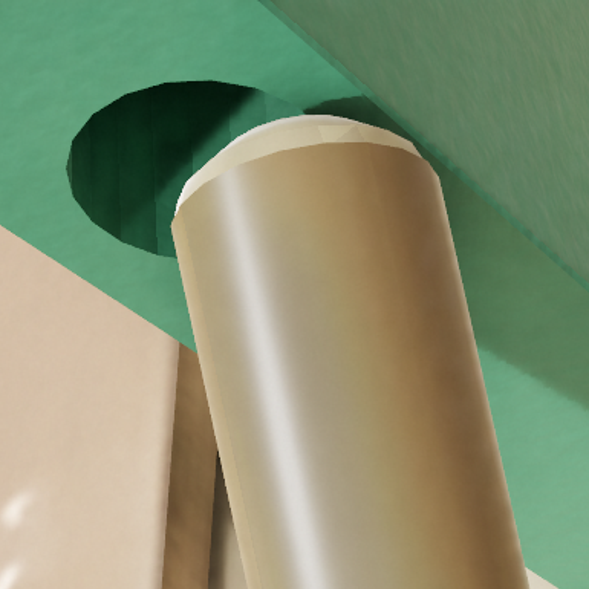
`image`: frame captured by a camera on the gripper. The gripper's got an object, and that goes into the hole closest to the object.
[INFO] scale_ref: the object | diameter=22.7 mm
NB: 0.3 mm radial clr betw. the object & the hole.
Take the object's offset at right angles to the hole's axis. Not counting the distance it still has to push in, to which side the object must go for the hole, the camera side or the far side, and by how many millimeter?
To the far side, 7.0 mm.
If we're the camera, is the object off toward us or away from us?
toward us
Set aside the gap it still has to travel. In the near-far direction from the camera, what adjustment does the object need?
Move it farther from the camera.
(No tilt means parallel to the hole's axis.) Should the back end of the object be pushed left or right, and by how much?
Left, 8°
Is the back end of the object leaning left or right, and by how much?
Right, 8°
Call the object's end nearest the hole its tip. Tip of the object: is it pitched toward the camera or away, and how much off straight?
Toward, 13°
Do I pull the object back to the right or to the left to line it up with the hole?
left
